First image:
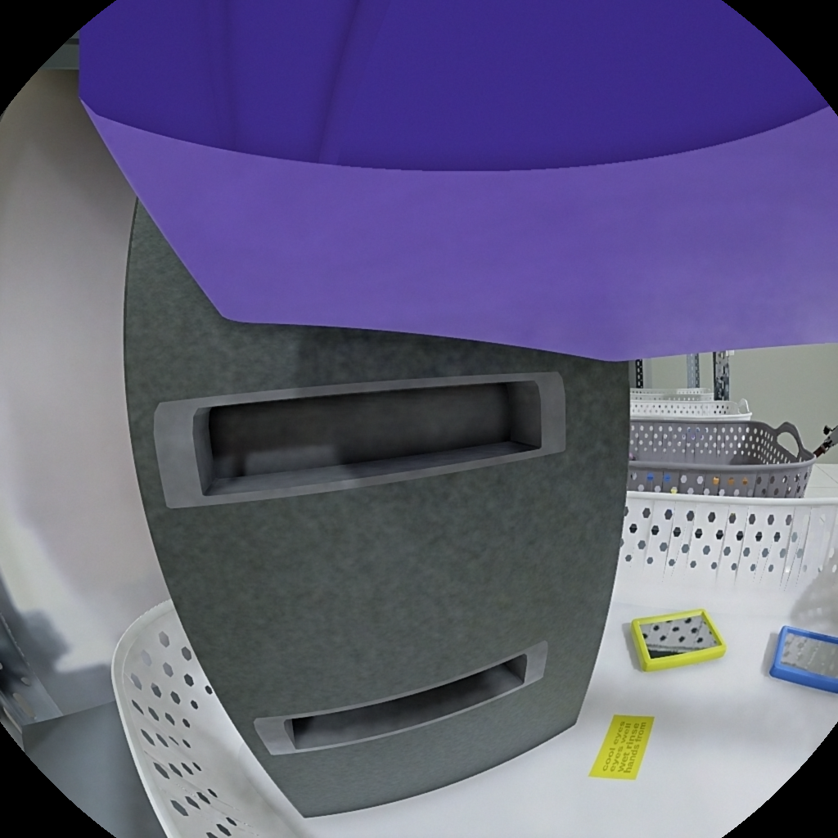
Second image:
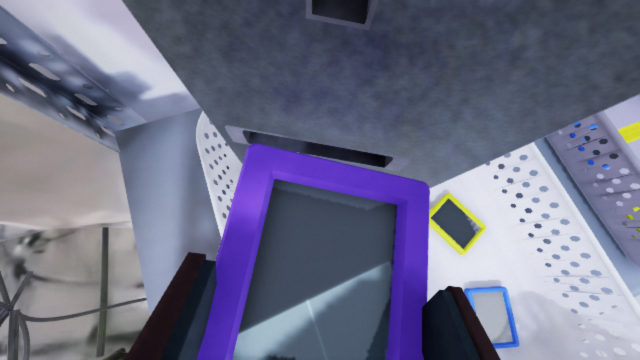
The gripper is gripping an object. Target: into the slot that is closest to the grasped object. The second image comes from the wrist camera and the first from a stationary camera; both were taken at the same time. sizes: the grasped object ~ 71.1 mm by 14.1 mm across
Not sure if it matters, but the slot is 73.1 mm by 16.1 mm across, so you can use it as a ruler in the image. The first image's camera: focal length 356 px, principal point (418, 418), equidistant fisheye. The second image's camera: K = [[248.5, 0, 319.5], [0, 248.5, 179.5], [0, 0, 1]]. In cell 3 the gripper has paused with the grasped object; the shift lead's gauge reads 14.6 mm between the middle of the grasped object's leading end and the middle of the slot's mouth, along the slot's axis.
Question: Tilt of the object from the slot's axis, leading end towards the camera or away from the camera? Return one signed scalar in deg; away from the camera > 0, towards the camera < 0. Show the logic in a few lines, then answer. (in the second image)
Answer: If it were straight, the object would be seen about 71° from end-on
It's seen about 68° from end-on
Its back end leans 71 - 68 = 3° towards the camera, so its leading end points away from the camera
Final answer: 3
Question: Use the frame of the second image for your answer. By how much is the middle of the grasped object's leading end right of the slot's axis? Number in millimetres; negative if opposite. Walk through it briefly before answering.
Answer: Leading end at (340, 167), slot at (317, 149)
Gap along the axis ≈ 14.6 mm
Pushed straight in, it lands at (345, 133)
Its miss has a component of 24.4 px right
Scale that way ≈ 2.21 px/mm
Offset = 24.4 / 2.21 = 11.0 mm
Final answer: 11.0
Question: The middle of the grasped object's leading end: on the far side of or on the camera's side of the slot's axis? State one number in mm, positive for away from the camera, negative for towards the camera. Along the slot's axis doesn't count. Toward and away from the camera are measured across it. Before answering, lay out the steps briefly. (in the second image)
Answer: The second image: leading end at (340, 167), slot at (317, 149)
The first image: leading end at (464, 297), slot at (388, 432)
Let g be the gap along the axis, d the offset away from the second image's camera, and s the offset to the right in the second image
s ≈ 11.0 mm
In the second image it looks 5.0 mm out along the axis: 0.93 g + 0.37 d - 0.02 s = 5.0
In the first image it looks -24.6 mm across the axis (down is positive): 0.84 d - 0.54 s = -24.6
Solving: g = 14.5 mm, d = -22.2 mm
Final answer: -22.2
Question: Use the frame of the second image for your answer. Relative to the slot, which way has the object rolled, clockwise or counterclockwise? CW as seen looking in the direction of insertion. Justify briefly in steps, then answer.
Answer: Across its leading end, its midline runs from (250, 146) to (421, 185)
Matched to the slot, that would run from (251, 151) to (427, 183)
So it's rolled about 7° clockwise
Final answer: clockwise
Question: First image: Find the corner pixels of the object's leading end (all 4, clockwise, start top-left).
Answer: (242, 231), (607, 298), (610, 362), (228, 323)
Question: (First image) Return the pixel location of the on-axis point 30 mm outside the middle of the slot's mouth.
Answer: (459, 465)
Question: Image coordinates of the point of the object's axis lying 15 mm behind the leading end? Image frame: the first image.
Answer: (518, 266)
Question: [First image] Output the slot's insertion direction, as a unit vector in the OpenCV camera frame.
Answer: [-0.34, -0.09, 0.93]
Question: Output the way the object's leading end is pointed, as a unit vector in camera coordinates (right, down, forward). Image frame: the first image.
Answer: [-0.34, -0.03, 0.94]
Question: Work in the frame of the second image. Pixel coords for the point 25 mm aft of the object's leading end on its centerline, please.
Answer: (330, 230)
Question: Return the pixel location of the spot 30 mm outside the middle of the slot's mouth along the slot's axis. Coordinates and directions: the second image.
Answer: (306, 209)
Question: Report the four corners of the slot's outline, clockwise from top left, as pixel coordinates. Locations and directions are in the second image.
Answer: (240, 129), (395, 157), (384, 167), (247, 143)
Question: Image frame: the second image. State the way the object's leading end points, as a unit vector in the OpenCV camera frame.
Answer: [0.16, -0.94, 0.31]
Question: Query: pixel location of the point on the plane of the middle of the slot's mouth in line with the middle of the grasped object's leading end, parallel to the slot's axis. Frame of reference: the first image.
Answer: (430, 313)
